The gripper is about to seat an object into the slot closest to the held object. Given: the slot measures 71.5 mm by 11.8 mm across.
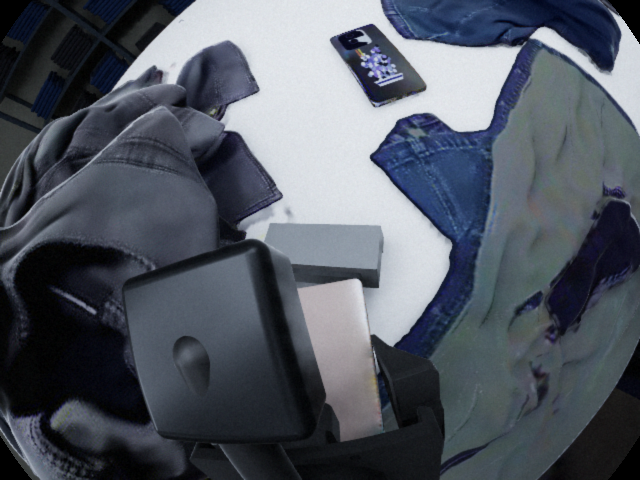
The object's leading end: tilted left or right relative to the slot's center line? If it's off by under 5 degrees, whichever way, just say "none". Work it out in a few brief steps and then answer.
Leading end at (318, 286)
50 mm back along its center line: (324, 348)
If it were straight, that would be at (306, 348)
The difference has a component of 17.4 px right
At about 1.36 px/mm, that's 17.4 / 1.36 = 12.8 mm
Its back end leans asin(12.8 / 50) = 15° that way, so its leading end points left
Final answer: left
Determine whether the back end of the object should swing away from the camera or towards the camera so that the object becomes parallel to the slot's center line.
away
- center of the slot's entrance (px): (318, 272)
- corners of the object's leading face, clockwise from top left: (277, 290), (358, 276), (359, 281), (282, 294)
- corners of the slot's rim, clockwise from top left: (276, 266), (361, 272), (362, 278), (281, 272)
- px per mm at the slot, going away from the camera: 0.4
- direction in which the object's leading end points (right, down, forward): [-0.09, -0.83, 0.55]
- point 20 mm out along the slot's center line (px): (314, 295)
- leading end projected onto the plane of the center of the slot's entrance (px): (321, 272)
